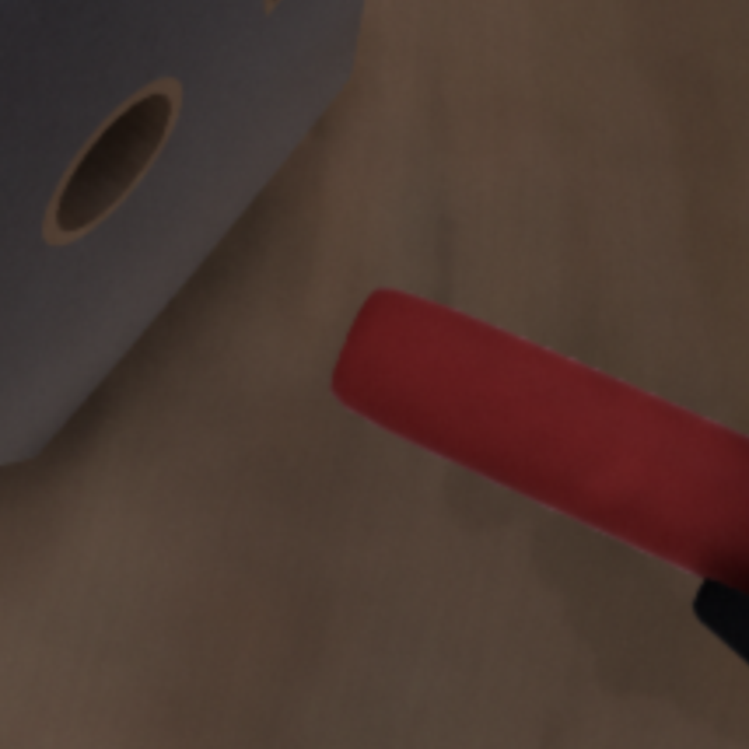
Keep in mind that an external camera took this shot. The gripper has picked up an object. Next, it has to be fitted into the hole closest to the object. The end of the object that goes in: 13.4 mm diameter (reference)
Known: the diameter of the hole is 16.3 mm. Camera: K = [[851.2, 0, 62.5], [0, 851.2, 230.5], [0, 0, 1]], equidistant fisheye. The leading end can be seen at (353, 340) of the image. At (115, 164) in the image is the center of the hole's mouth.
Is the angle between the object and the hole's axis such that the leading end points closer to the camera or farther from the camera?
Farther
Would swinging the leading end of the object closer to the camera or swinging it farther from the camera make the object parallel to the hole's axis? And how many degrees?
Closer, 10°
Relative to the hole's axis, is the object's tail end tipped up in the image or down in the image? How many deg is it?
Up, 15°
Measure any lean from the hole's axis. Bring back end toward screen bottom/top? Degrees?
Toward screen bottom, 15°
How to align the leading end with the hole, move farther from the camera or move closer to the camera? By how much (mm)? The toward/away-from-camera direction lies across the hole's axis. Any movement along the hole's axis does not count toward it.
Closer, 6.0 mm
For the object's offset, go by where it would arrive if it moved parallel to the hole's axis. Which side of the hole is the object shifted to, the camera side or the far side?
The far side, 6.0 mm.
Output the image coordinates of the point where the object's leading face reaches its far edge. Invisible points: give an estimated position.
(360, 343)
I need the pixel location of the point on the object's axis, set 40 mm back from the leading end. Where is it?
(718, 504)
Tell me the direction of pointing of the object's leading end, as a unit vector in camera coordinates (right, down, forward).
[-0.80, -0.36, 0.48]
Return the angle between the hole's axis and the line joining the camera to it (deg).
72°
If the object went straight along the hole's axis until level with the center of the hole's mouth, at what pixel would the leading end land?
(137, 166)
